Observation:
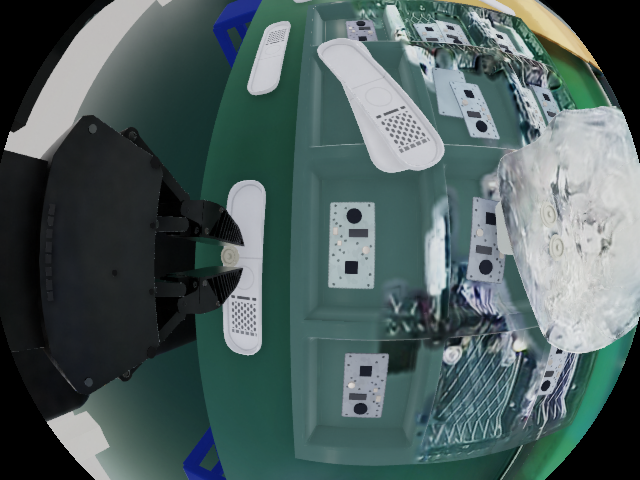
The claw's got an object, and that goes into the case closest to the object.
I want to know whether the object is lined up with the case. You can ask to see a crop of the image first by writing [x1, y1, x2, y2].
[40, 80, 390, 430]
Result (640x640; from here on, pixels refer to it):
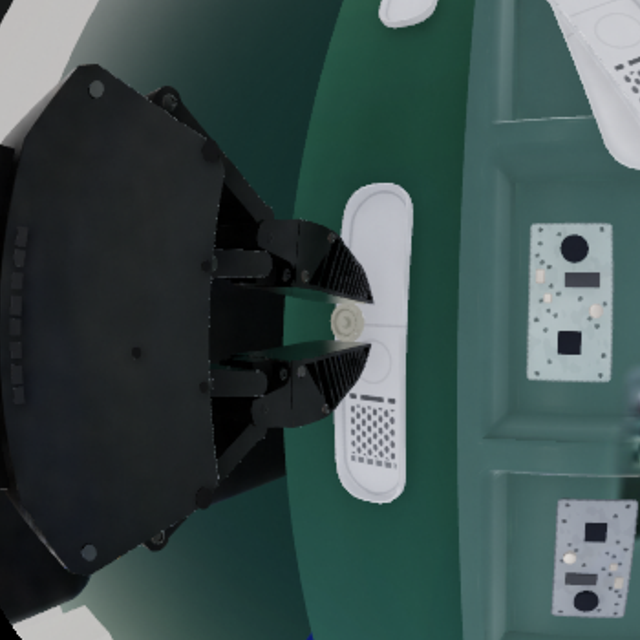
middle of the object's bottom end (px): [348, 322]
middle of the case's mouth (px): [366, 344]
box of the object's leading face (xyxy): [331, 302, 365, 342]
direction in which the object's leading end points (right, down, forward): [0.18, 0.07, 0.98]
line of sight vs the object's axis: 33°
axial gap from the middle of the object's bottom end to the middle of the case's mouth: 2.5 mm
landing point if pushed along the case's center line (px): [350, 322]

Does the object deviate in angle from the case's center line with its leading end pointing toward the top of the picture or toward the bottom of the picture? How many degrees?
up, 2°

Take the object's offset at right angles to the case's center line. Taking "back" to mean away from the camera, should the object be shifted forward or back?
forward
